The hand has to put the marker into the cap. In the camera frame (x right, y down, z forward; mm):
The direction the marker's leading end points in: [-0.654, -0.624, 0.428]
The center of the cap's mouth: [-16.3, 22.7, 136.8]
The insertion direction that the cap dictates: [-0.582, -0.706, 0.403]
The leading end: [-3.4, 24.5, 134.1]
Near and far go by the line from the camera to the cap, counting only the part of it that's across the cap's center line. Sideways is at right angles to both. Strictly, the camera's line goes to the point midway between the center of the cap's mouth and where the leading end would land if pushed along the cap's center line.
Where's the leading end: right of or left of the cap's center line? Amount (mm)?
9 mm right

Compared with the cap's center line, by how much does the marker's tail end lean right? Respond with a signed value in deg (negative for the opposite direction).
6

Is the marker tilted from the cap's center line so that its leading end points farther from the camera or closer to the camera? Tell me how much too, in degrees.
3 deg farther

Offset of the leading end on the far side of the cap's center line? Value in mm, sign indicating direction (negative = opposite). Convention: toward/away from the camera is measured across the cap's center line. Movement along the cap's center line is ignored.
0
